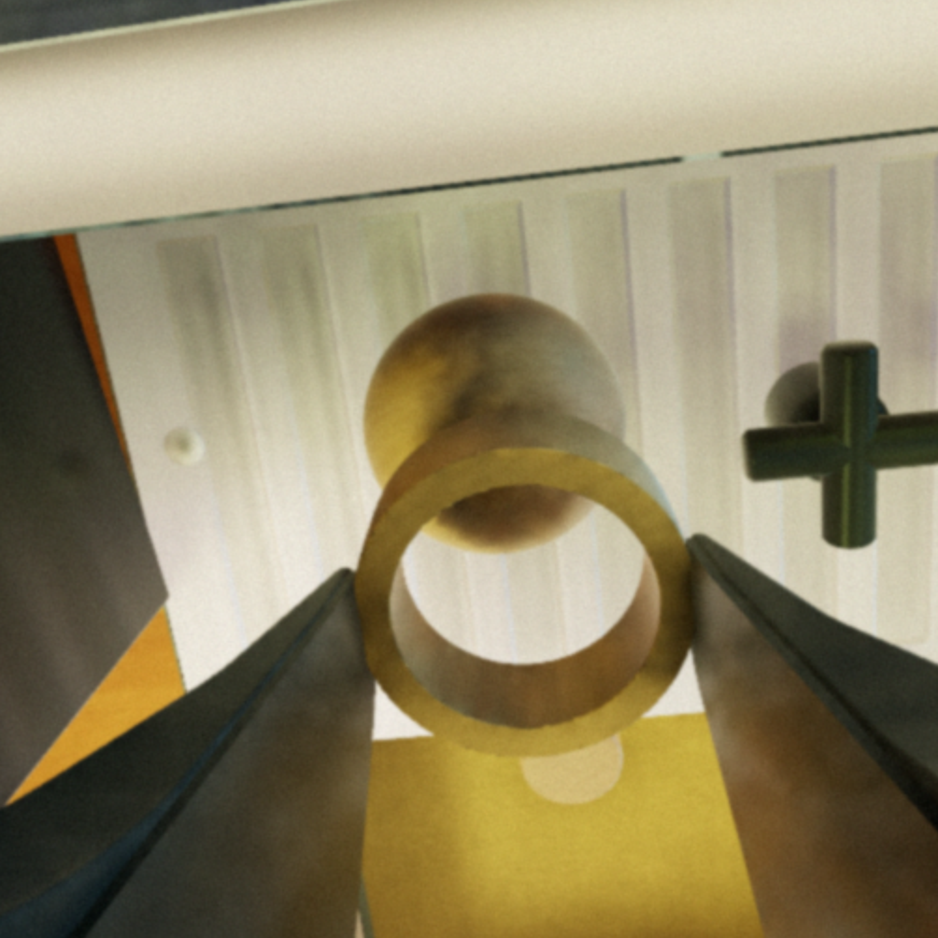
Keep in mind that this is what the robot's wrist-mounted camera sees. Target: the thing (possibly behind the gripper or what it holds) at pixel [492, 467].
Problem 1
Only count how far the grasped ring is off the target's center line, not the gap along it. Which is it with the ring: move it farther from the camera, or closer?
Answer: Move it closer to the camera, 9.2 mm.

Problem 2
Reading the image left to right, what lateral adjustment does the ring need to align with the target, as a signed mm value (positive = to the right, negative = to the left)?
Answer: -4.1 mm

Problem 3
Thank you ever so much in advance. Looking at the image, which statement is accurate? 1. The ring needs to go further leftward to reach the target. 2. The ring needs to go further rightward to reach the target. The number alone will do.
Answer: 1
